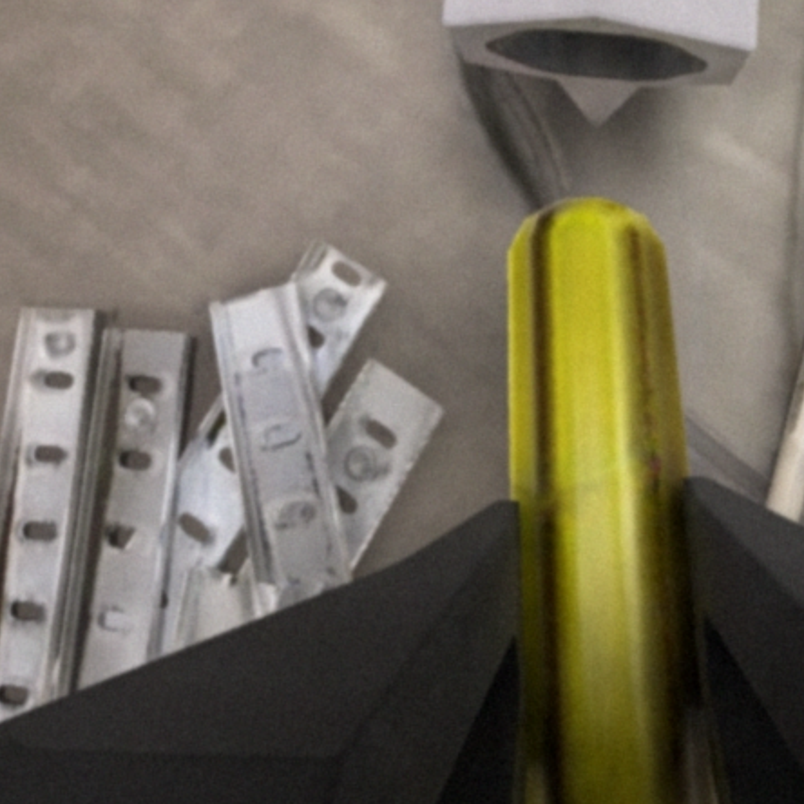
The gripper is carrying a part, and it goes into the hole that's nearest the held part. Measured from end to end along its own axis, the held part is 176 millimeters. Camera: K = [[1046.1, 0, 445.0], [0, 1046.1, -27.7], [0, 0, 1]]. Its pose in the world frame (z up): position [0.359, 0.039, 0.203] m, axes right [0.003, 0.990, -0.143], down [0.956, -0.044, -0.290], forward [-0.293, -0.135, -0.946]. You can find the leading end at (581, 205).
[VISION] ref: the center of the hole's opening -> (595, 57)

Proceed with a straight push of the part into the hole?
Not yet. Tilt the part's rear end 8 degrees to the left and 11 degrees away from the viewer, pivoting on its leading end. Then guide it straight in.

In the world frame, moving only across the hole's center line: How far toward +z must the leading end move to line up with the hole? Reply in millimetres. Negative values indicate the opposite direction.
-0.7

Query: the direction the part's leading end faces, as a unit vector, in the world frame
[-0.98, -0.03, -0.19]
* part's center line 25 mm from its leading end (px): (596, 418)
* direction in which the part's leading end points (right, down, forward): [-0.01, -0.88, 0.47]
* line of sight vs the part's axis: 74 degrees
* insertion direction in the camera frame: [0.12, -0.95, 0.27]
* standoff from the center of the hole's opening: 19.4 mm
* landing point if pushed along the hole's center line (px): (593, 55)
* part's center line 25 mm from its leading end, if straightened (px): (565, 415)
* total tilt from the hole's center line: 14 degrees
